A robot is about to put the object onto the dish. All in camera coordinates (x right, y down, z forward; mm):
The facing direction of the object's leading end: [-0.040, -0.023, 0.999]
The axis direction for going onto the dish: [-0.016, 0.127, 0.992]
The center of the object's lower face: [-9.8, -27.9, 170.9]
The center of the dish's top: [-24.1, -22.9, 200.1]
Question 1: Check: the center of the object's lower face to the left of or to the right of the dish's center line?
Right

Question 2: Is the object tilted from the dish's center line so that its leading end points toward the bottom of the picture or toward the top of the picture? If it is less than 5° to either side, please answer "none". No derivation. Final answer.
Up

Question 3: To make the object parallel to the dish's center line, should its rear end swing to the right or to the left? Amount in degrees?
Left, 1°

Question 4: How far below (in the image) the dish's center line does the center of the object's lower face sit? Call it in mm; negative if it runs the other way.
-1.3
